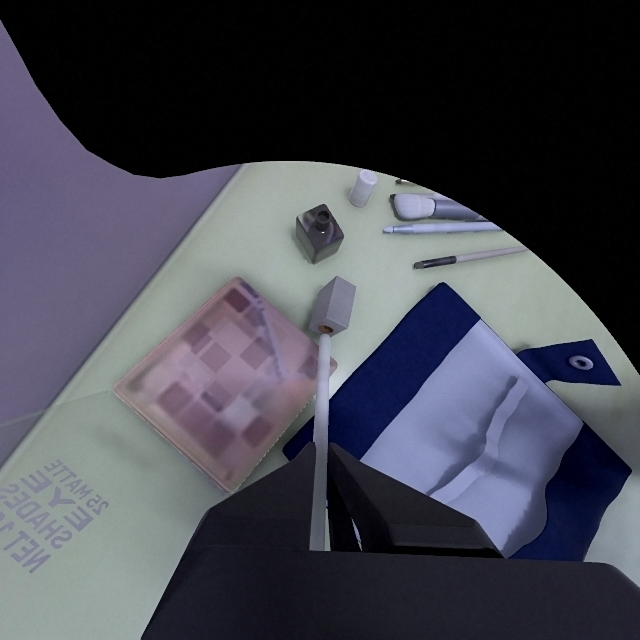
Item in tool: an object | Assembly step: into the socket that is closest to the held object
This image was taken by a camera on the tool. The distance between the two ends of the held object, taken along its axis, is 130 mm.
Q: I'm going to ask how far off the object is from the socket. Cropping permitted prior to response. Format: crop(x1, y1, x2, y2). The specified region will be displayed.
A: crop(280, 290, 380, 390)
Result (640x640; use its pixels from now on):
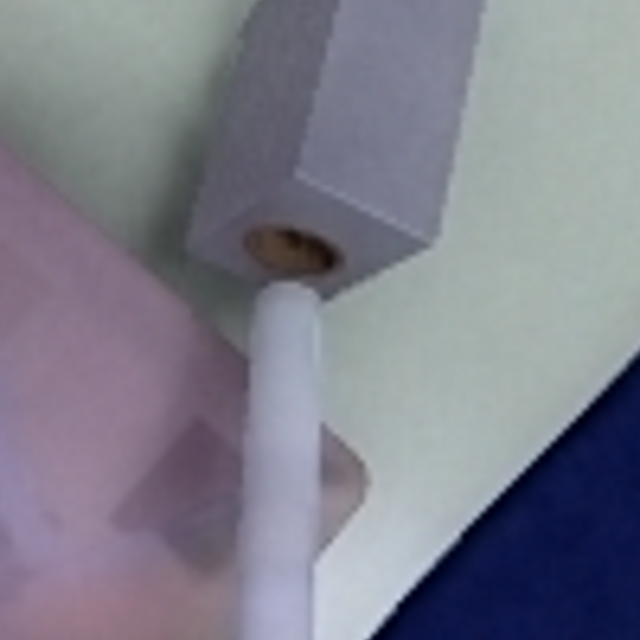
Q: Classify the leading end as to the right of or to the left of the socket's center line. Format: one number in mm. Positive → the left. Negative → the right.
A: -1
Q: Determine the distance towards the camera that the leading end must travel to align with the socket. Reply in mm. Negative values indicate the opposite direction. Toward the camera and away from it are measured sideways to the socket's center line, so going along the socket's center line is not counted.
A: +4
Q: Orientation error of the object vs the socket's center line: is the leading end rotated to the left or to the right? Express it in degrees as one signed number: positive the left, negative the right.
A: +9
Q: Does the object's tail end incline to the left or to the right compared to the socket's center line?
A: Right
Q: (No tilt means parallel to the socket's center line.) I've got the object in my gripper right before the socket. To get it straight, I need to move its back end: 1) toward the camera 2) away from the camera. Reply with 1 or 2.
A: 2
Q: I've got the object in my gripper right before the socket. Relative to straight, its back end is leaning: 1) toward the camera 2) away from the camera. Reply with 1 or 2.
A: 1
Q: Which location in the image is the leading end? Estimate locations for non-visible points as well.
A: (288, 295)
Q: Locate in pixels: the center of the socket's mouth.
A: (293, 252)
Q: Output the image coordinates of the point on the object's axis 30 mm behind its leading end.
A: (277, 548)
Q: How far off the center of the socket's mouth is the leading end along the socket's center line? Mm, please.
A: 3 mm
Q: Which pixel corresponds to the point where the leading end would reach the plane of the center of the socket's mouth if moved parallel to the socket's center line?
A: (295, 267)
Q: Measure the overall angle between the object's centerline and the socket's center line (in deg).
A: 16°
